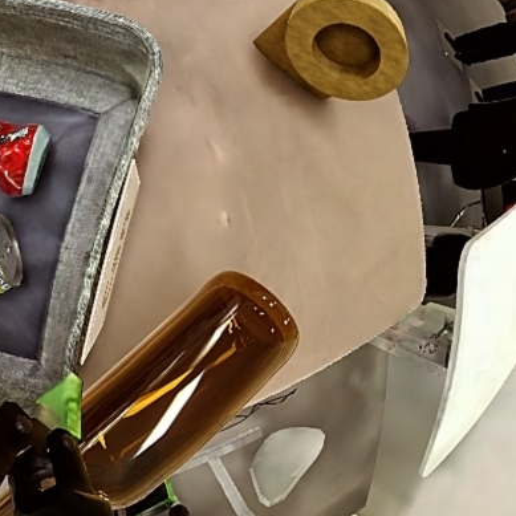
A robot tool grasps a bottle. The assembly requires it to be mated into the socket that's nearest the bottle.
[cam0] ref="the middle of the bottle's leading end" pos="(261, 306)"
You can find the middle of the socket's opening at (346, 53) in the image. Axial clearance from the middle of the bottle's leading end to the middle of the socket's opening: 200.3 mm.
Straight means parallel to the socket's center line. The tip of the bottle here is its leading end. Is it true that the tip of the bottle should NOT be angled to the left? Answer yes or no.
no

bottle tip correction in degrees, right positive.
-21

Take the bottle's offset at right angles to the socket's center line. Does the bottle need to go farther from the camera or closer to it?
Closer to the camera, by 7 mm.

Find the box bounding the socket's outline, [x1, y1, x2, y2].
[311, 23, 380, 81]

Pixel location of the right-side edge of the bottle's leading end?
(299, 339)

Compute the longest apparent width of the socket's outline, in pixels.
71

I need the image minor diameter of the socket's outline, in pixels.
55

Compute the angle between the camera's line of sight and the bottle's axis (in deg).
70

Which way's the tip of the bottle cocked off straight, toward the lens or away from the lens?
Away

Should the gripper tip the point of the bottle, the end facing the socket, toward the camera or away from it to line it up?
Toward the camera

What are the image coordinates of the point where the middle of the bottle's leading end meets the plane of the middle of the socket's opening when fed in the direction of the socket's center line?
(329, 57)

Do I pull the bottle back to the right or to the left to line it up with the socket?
right
